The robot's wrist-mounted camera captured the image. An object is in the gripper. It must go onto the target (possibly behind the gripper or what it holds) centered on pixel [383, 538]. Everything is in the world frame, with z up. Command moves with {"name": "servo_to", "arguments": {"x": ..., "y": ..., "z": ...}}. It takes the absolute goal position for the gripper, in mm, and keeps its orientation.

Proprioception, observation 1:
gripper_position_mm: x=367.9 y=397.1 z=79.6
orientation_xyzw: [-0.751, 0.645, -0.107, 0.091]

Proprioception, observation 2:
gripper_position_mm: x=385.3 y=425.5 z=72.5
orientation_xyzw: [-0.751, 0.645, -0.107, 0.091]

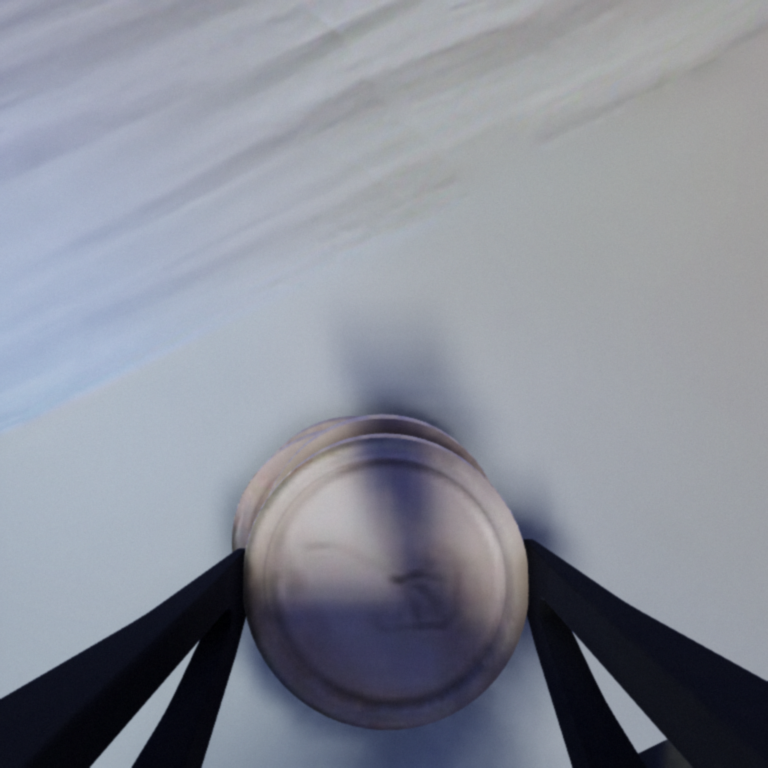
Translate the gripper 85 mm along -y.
{"name": "servo_to", "arguments": {"x": 385.3, "y": 340.5, "z": 72.5}}

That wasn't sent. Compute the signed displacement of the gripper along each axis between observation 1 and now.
x=17.4 y=28.4 z=-7.1
